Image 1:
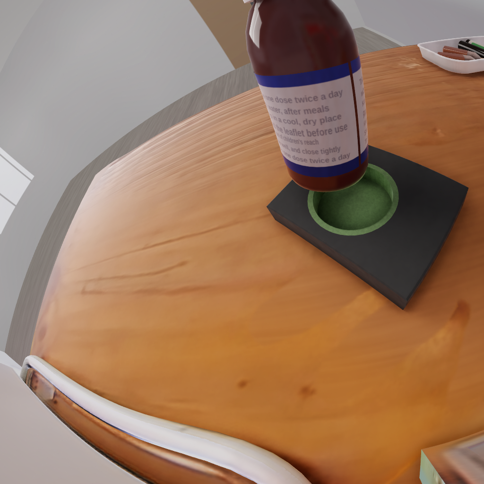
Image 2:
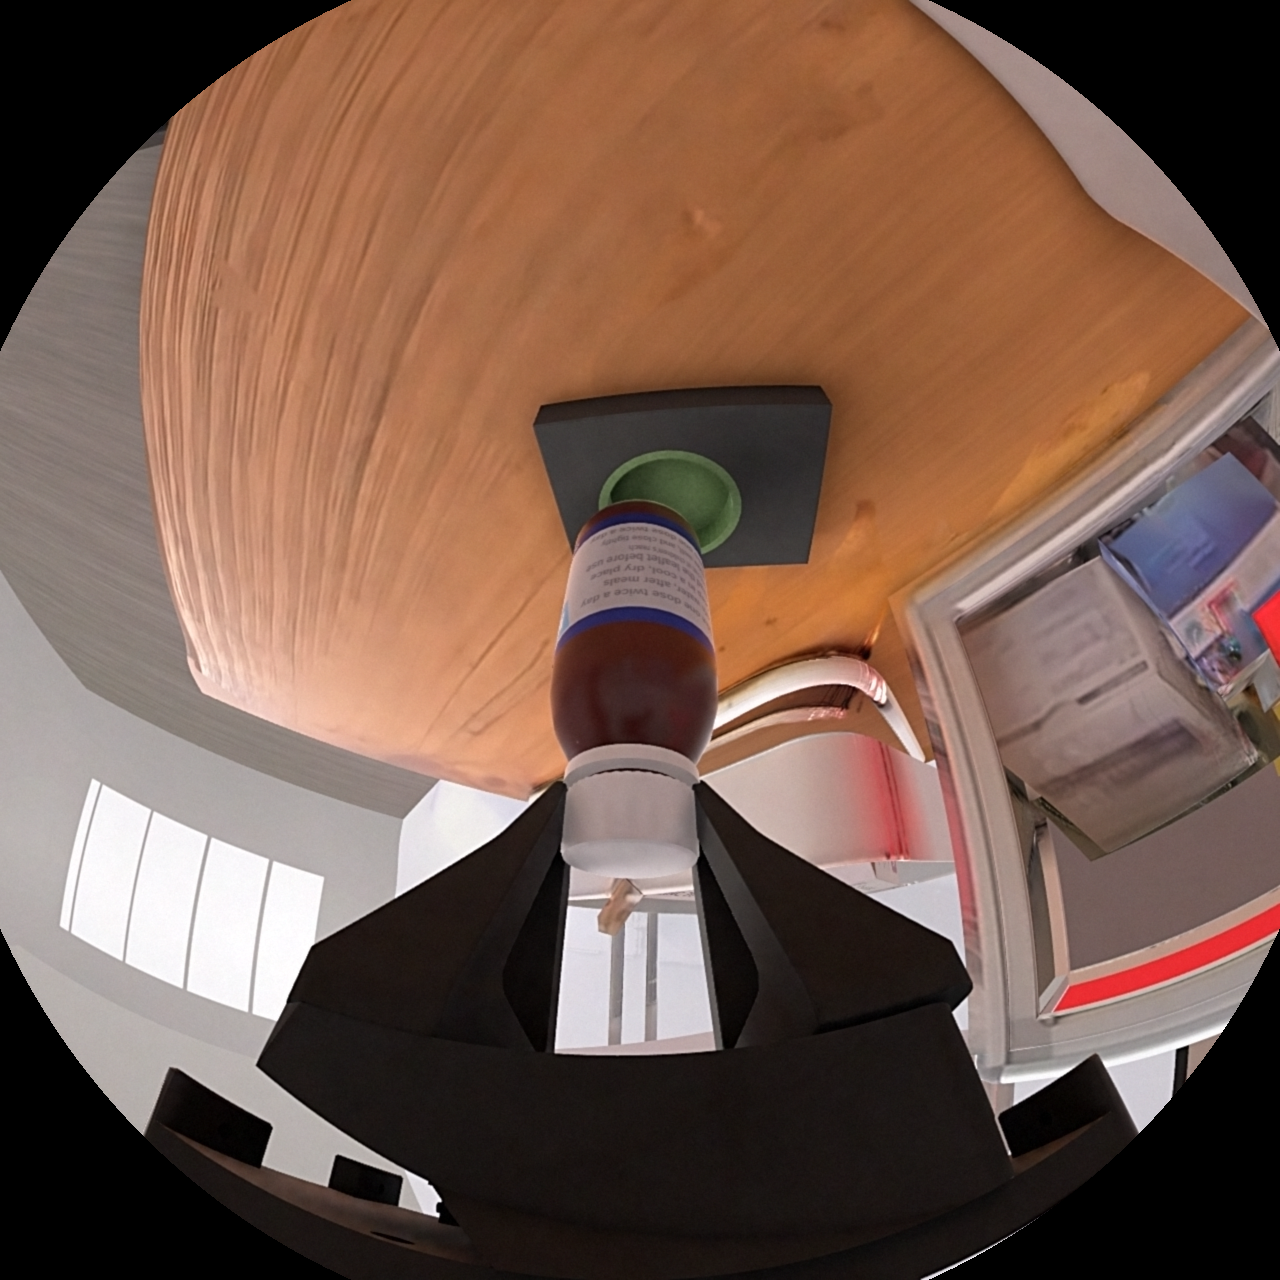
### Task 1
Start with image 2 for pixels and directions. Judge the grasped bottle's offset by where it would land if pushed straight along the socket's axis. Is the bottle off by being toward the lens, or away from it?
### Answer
Away from the lens, 3.0 mm.
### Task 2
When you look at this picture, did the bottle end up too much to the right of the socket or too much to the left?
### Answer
left
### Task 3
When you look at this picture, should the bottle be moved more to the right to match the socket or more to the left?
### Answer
right
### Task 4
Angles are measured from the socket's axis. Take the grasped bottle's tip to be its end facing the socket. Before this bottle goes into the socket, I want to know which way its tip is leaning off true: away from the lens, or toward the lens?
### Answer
Away from the lens
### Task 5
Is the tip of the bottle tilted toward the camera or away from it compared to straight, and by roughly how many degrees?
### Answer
Away from the camera, 8°
